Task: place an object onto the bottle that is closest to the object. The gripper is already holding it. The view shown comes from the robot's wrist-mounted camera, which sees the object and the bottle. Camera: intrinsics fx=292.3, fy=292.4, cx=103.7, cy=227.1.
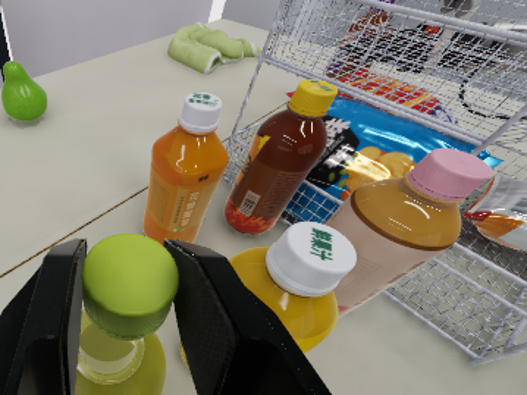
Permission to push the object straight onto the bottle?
No. Move the object 5.8 mm left and 4.4 mm closer to the camera. Then push it straight on.
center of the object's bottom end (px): (126, 297)
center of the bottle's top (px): (107, 327)
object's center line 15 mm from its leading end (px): (129, 274)
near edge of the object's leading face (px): (123, 340)
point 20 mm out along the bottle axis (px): (108, 304)
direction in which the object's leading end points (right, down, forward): [-0.01, 0.64, 0.77]
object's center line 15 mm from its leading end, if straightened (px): (128, 274)
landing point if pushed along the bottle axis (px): (123, 318)
